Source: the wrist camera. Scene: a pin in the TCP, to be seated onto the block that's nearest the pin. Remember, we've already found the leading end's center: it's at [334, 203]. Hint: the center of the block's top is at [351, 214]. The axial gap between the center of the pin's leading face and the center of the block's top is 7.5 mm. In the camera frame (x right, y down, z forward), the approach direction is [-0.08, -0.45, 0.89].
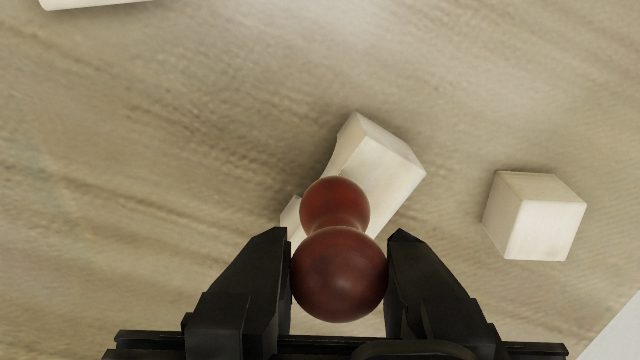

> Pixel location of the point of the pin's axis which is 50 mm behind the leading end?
[338, 280]
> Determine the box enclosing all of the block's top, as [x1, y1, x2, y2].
[279, 135, 428, 282]
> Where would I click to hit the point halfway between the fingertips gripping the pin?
[337, 260]
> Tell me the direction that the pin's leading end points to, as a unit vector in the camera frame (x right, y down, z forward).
[0.00, -0.37, 0.93]
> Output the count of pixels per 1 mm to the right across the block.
2.5
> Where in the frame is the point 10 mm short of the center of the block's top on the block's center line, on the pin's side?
[355, 228]
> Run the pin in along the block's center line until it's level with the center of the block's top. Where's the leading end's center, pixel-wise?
[332, 194]
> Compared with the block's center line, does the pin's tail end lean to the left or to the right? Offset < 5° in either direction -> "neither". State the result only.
neither
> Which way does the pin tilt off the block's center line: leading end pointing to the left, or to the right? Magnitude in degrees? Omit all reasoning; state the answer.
Right, 3.6°
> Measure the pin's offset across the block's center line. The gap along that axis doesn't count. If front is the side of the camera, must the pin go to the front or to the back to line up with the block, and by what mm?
To the back, 11.2 mm.
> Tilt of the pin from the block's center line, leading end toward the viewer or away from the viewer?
Away
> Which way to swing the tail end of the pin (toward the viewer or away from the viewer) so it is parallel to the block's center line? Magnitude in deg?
Away, 6.0°
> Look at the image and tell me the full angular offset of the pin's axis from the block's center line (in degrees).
7.0°
